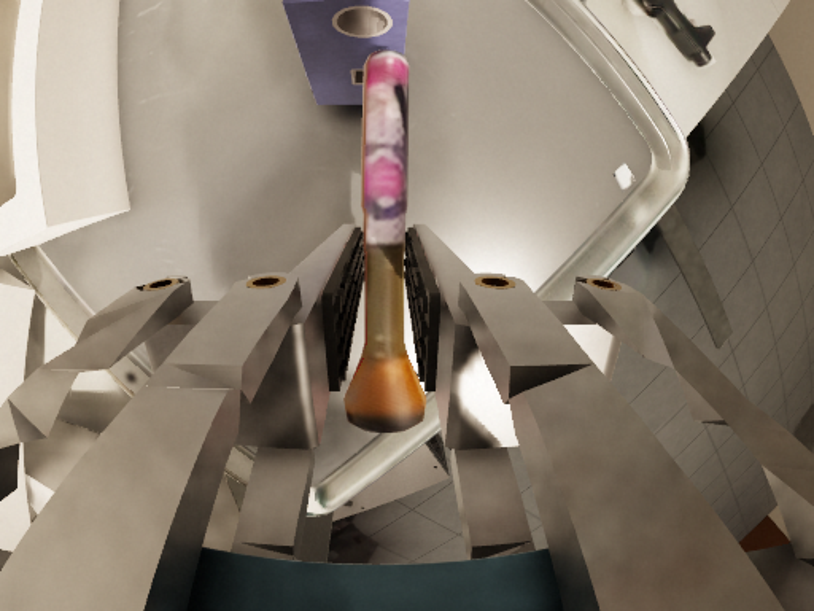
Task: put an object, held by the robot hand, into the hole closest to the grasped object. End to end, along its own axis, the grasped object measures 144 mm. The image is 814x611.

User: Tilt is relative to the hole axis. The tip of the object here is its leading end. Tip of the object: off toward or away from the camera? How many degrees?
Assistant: Toward, 10°
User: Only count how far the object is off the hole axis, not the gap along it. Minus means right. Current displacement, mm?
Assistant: -10 mm
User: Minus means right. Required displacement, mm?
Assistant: 10 mm
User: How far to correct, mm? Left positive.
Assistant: 10 mm
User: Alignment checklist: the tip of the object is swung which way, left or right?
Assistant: left
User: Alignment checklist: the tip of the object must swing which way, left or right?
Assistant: right
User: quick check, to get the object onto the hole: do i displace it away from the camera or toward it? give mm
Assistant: toward the camera, 6 mm
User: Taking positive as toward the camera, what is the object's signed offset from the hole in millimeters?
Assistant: -6 mm
